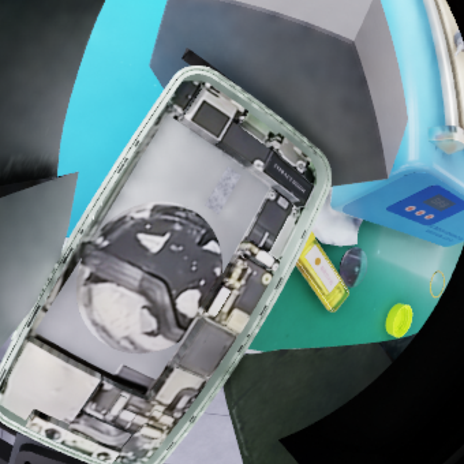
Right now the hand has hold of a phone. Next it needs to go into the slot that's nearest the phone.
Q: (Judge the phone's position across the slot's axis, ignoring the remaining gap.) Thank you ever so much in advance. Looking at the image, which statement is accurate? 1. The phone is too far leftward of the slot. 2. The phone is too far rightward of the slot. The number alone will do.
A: 2

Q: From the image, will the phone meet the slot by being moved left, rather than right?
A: Yes

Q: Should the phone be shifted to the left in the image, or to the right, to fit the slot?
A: It should be shifted to the left.

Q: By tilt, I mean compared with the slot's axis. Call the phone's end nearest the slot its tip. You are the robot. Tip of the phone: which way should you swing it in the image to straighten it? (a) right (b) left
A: a

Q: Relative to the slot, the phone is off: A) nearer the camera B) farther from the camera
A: A

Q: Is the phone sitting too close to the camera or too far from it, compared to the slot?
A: Too close

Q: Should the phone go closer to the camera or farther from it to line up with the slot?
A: Farther
